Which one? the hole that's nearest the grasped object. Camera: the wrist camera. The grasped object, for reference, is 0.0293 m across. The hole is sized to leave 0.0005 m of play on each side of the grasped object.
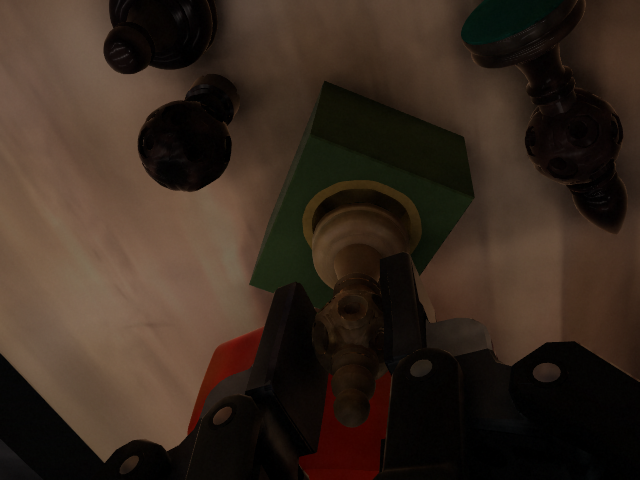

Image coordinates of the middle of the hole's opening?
(361, 229)
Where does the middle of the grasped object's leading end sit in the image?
(360, 243)
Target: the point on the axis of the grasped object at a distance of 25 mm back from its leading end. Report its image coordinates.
(357, 291)
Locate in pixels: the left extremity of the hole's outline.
(311, 224)
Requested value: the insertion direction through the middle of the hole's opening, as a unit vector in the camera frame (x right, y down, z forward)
[0.12, -0.64, 0.76]
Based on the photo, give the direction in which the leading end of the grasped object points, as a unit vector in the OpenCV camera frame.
[0.10, -0.49, 0.86]
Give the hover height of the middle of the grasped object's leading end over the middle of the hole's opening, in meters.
0.0034
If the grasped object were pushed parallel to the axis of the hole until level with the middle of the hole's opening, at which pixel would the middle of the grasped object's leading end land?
(361, 236)
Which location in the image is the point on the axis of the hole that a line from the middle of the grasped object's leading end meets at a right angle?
(360, 236)
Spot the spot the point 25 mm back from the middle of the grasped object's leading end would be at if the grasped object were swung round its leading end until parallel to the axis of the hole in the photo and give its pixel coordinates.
(355, 303)
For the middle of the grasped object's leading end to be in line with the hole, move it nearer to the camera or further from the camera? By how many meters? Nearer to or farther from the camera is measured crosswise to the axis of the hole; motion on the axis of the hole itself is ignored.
0.0029 m nearer
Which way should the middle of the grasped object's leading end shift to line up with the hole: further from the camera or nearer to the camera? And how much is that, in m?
0.0029 m nearer
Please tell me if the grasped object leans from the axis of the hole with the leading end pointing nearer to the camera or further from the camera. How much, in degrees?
10° further
